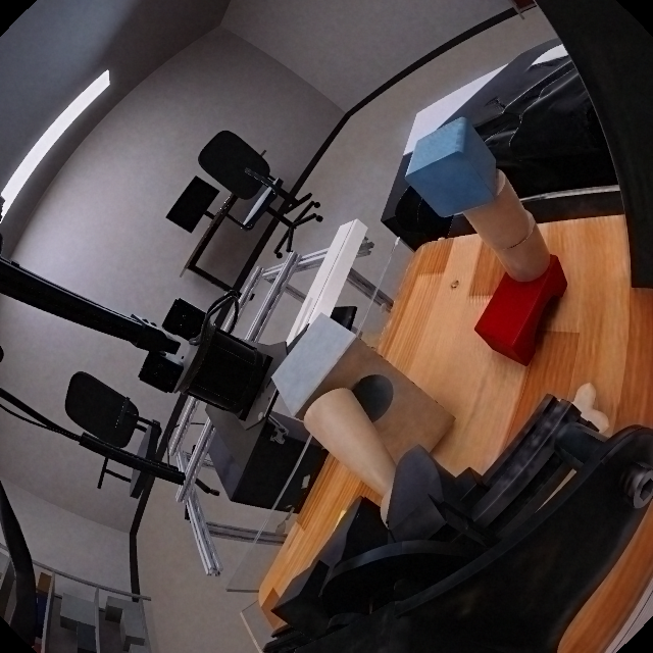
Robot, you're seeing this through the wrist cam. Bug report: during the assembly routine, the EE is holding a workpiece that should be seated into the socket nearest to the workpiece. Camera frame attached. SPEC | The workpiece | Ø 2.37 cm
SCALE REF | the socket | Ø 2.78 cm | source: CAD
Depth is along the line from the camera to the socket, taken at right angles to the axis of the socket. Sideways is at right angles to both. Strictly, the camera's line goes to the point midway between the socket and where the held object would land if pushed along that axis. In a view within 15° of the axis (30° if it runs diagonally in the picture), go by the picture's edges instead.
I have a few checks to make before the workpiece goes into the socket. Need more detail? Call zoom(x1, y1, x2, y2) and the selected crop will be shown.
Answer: zoom(230, 290, 490, 550)
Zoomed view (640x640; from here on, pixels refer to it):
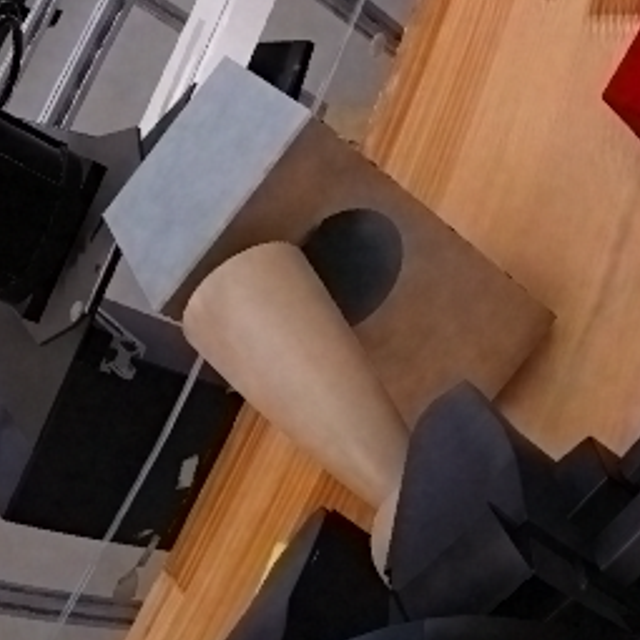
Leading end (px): [246, 297]
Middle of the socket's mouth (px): [342, 274]
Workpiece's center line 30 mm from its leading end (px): [355, 432]
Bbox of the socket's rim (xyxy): [275, 208, 402, 335]
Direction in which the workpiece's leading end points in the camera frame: [-0.51, -0.49, 0.70]
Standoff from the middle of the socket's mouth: 8.6 mm
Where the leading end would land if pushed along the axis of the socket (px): [226, 272]
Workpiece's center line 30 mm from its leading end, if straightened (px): [335, 410]
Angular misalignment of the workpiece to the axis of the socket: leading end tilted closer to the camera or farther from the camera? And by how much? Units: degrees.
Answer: Closer, 17 degrees
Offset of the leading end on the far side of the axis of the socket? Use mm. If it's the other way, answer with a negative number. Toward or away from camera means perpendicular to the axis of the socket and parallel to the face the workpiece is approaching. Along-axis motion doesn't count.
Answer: -19.1
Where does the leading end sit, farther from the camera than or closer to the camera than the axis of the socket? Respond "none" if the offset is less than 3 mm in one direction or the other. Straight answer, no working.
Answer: Closer
